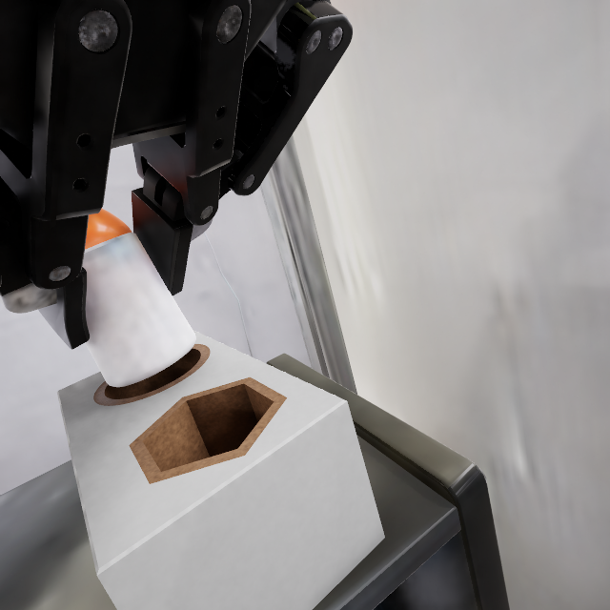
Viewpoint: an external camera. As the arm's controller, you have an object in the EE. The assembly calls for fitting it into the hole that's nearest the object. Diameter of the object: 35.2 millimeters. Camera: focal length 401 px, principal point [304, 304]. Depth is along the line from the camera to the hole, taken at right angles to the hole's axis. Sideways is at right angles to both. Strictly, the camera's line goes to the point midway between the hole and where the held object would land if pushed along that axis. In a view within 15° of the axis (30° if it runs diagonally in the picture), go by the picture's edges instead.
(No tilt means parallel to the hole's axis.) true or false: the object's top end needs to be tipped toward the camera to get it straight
true
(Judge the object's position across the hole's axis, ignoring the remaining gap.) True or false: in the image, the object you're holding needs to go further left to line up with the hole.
True
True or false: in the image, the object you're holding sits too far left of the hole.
False
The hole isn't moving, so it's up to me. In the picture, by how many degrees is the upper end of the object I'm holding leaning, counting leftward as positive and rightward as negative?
6°
